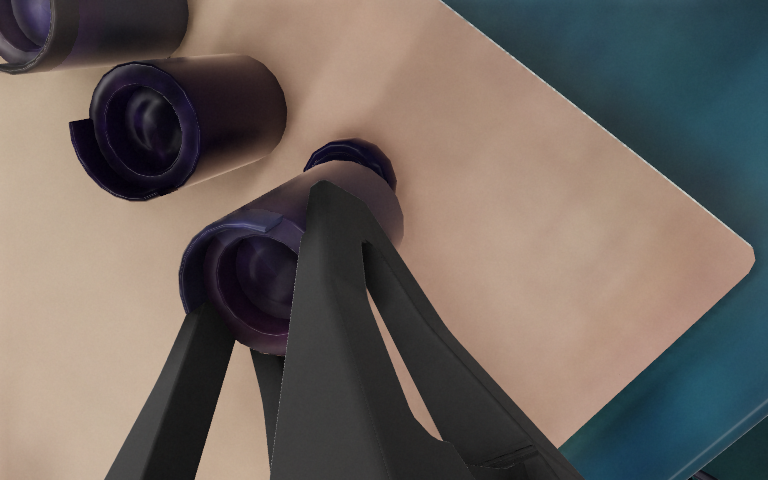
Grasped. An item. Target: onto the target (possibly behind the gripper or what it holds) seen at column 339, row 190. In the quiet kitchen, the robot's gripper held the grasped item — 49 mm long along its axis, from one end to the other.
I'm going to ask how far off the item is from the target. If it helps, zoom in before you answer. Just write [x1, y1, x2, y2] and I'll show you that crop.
[240, 100, 530, 390]
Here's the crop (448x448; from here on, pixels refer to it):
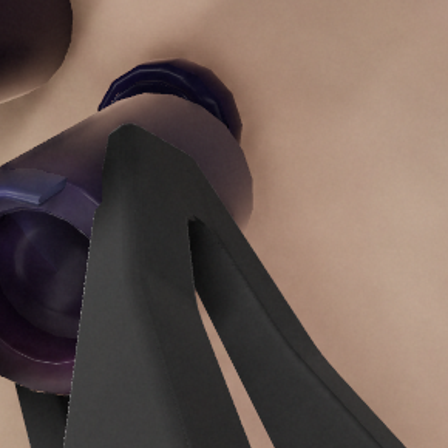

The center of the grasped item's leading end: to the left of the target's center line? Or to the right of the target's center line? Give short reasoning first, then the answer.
Leading end at (164, 185), target at (153, 140)
Gap along the axis ≈ 10.3 mm
Pushed straight on, it lands at (186, 169)
Its miss has a component of 32.5 px right
Scale that way ≈ 5.51 px/mm
Offset = 32.5 / 5.51 = 5.9 mm
=> right

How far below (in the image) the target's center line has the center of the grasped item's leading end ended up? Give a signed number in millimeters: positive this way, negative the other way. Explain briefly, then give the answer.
Leading end at (164, 185), target at (153, 140)
Gap along the axis ≈ 10.3 mm
Pushed straight on, it lands at (186, 169)
Its miss has a component of 26.0 px toward the bottom of the picture
Scale that way ≈ 5.71 px/mm
Offset = 26.0 / 5.71 = 4.6 mm
=> 4.6

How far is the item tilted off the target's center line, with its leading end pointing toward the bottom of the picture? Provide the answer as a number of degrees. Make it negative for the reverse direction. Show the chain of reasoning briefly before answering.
Leading end at (164, 185)
30 mm back along its center line: (83, 250)
If it were straight, that would be at (81, 243)
The difference has a component of 6.8 px toward the bottom of the picture
At about 6.99 px/mm, that's 6.8 / 6.99 = 1.0 mm
Its rear end leans asin(1.0 / 30) = 2° that way, so its leading end points toward the top of the picture
=> -2

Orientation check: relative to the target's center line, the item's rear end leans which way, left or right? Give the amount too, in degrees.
0°
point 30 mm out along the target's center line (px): (74, 187)
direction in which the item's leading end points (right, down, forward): [0.31, -0.32, 0.89]
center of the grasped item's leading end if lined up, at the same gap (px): (129, 154)
